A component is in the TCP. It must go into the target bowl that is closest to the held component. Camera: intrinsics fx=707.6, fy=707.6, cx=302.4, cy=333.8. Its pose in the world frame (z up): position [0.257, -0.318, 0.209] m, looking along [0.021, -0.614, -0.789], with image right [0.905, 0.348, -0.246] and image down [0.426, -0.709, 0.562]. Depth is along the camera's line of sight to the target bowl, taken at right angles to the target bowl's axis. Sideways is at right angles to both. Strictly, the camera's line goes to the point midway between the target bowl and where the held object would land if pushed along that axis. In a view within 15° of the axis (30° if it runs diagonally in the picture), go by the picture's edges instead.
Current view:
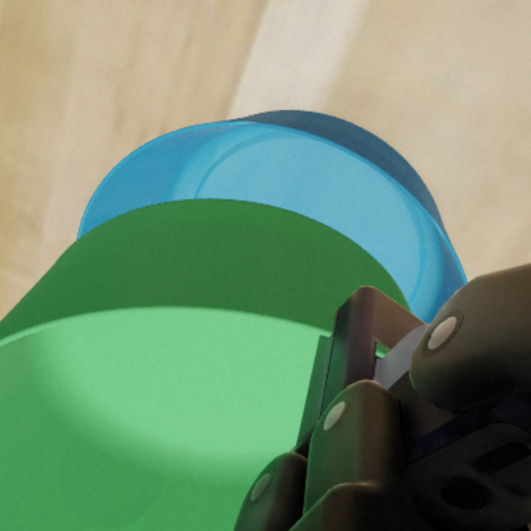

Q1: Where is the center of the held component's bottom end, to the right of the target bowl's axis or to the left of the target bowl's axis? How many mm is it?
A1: Left, 5.5 mm
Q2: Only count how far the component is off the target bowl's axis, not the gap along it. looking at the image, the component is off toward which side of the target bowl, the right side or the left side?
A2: the left side
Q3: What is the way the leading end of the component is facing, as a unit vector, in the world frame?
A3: [-0.27, 0.09, -0.96]
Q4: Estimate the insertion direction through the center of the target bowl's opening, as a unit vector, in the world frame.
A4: [0.00, 0.00, -1.00]
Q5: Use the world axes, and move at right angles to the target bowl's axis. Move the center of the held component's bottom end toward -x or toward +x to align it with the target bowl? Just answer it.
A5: +x
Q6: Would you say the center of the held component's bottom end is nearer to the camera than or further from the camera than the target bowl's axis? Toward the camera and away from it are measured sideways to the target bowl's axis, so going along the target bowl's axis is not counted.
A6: Nearer
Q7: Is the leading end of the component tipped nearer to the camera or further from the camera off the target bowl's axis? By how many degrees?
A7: Nearer, 4°
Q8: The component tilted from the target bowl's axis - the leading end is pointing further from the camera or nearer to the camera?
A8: Nearer
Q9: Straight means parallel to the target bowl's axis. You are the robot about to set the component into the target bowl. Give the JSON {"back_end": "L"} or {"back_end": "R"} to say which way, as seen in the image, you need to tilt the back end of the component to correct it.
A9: {"back_end": "L"}
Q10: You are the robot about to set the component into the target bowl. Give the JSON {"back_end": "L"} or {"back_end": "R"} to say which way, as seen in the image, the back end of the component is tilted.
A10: {"back_end": "R"}
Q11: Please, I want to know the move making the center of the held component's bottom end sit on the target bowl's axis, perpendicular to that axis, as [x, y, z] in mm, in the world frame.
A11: [5.2, -4.9, 0.0]
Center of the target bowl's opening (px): (264, 324)
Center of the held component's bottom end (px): (229, 346)
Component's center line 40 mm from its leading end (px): (213, 476)
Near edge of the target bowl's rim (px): (357, 157)
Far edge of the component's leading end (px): (176, 441)
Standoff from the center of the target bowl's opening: 20.9 mm
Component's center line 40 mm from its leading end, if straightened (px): (170, 451)
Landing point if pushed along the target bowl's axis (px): (253, 304)
